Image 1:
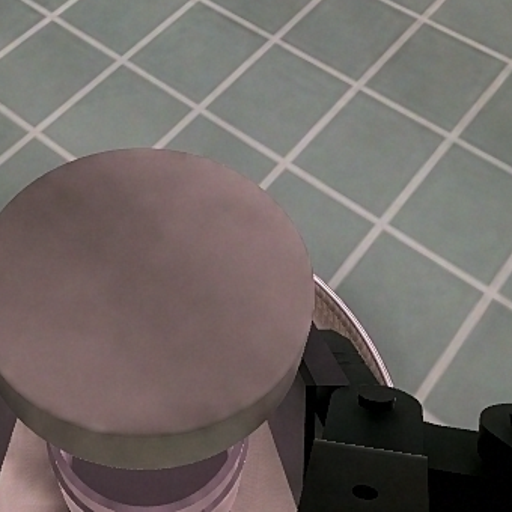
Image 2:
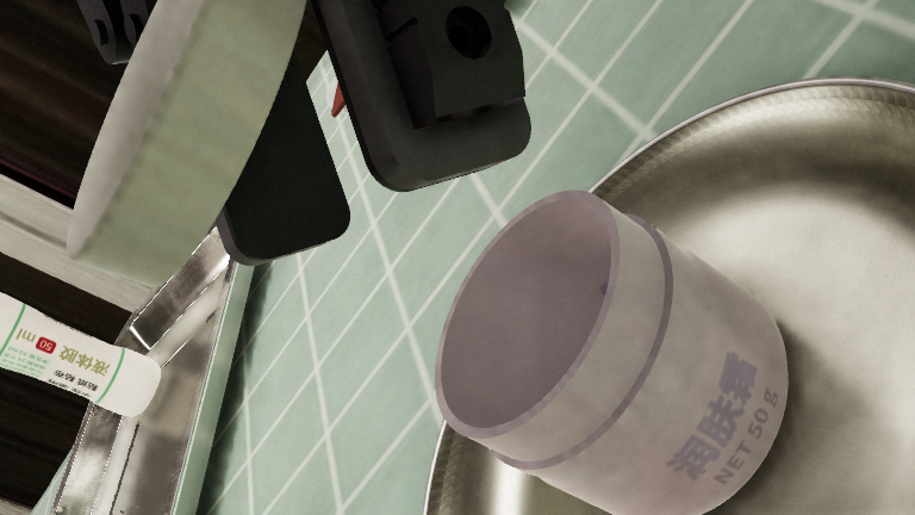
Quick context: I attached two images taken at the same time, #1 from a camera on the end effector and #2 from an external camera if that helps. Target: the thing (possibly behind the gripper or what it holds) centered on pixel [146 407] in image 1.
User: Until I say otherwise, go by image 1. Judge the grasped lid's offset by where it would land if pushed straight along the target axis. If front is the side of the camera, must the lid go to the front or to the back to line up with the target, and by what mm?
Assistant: To the back, 4.4 mm.
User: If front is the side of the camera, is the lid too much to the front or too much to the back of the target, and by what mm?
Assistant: Too much to the front, 4.4 mm.
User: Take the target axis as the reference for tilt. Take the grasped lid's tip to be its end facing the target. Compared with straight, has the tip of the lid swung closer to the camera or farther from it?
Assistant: closer
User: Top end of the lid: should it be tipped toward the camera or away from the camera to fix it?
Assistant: toward
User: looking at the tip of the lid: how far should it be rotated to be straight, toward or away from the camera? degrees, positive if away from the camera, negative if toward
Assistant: +6°
